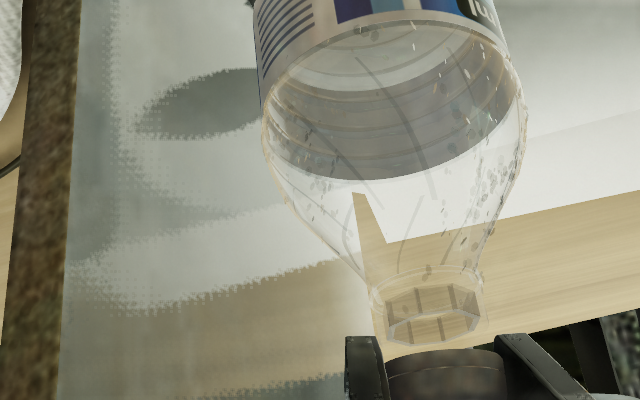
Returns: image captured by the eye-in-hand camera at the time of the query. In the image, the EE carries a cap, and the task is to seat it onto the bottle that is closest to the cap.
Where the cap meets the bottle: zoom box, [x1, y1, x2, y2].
[350, 230, 520, 400]
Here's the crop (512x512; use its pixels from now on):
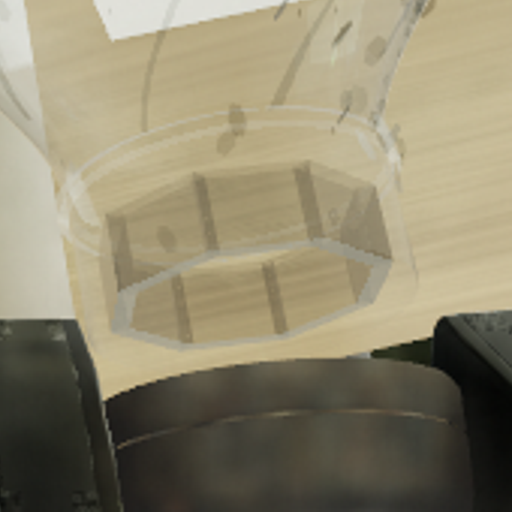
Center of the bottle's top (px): (249, 298)
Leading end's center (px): (270, 404)
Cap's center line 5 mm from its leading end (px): (279, 475)
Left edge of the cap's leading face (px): (86, 422)
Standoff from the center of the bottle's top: 0.007 m
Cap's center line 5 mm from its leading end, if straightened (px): (284, 473)
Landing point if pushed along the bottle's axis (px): (250, 305)
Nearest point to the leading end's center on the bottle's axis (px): (270, 397)
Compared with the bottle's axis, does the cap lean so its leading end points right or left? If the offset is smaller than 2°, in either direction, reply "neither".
Right
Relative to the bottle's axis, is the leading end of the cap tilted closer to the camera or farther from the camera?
Closer
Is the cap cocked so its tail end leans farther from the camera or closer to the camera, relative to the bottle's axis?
Farther
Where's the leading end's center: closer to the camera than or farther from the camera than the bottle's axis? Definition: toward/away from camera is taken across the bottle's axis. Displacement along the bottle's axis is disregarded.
Farther
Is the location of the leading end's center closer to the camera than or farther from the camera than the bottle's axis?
Farther
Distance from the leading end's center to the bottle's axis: 0.002 m
